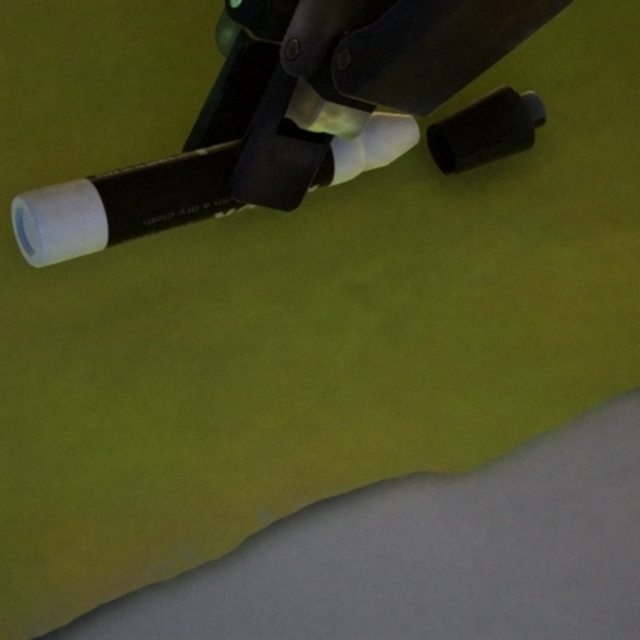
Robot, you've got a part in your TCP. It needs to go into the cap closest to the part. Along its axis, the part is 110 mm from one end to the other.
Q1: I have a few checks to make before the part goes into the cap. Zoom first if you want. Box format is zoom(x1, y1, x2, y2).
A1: zoom(300, 40, 510, 250)
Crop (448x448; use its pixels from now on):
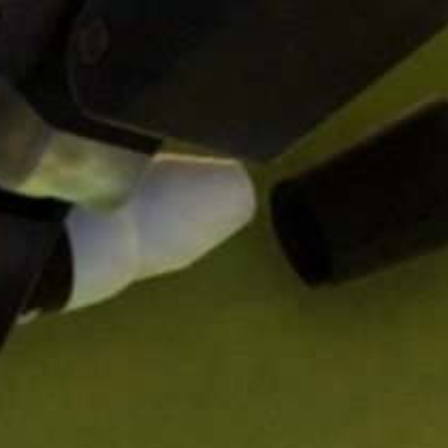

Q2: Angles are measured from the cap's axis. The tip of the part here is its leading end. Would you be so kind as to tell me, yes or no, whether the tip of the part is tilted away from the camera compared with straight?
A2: Yes

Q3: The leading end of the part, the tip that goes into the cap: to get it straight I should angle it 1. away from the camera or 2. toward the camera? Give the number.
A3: 2

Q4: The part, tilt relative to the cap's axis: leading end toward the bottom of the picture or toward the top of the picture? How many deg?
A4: down, 8.0°

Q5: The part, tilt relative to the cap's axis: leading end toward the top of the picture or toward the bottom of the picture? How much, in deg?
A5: down, 8.0°

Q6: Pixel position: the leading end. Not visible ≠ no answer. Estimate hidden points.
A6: [237, 192]

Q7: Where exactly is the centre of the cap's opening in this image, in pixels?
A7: [303, 236]

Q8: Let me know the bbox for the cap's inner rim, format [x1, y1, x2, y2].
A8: [271, 181, 334, 290]

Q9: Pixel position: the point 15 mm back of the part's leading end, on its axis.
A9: [133, 219]

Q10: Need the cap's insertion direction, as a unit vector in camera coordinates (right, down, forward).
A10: [0.86, -0.40, 0.30]

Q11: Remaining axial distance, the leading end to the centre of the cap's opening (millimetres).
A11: 5 mm

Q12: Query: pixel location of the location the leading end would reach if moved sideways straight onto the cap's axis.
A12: [267, 251]

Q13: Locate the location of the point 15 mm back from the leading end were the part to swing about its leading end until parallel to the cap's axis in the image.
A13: [133, 238]

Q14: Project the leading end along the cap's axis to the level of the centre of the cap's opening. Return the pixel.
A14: [273, 176]
